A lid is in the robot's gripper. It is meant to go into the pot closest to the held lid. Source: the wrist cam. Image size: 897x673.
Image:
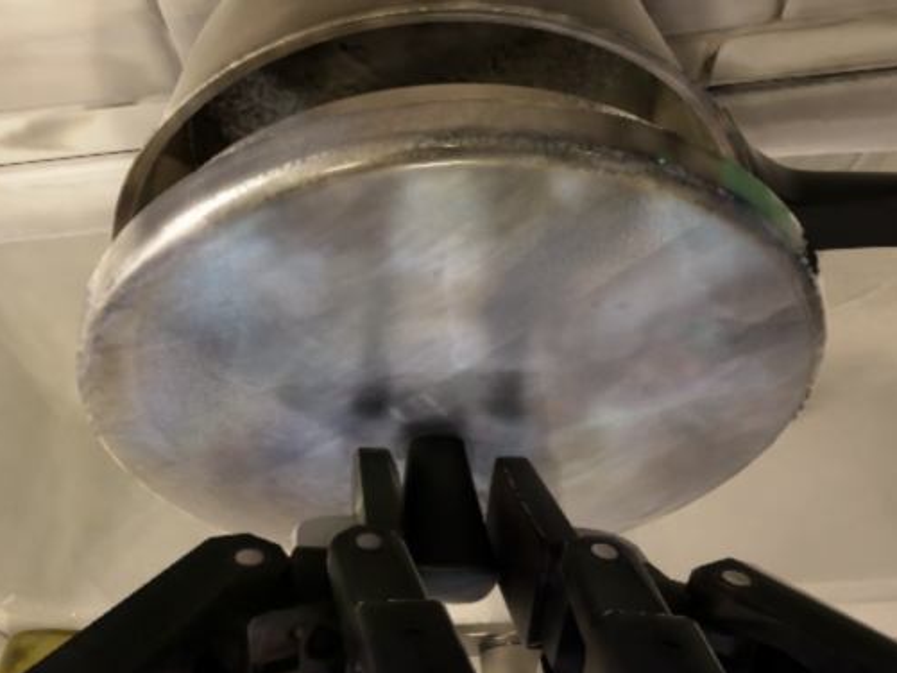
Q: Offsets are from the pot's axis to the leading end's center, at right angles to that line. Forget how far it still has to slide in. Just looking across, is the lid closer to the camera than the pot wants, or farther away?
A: closer
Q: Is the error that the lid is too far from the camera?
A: No
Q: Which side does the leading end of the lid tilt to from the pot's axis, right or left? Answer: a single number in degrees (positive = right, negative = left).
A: 0
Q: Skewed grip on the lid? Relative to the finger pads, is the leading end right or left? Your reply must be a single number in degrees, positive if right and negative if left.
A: 0
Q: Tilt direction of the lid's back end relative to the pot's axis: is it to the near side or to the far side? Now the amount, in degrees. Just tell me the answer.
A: 1 degree to the near side
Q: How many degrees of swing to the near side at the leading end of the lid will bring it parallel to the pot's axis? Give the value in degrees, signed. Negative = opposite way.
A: +1
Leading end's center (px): x=429, y=346
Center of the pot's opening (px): x=422, y=293
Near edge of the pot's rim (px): x=406, y=21
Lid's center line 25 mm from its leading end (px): x=435, y=436
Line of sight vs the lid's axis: 53 degrees
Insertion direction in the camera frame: [0.01, -0.86, 0.50]
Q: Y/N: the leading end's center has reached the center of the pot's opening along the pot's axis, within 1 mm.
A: No
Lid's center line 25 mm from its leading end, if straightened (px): x=435, y=438
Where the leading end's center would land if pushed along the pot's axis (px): x=425, y=264
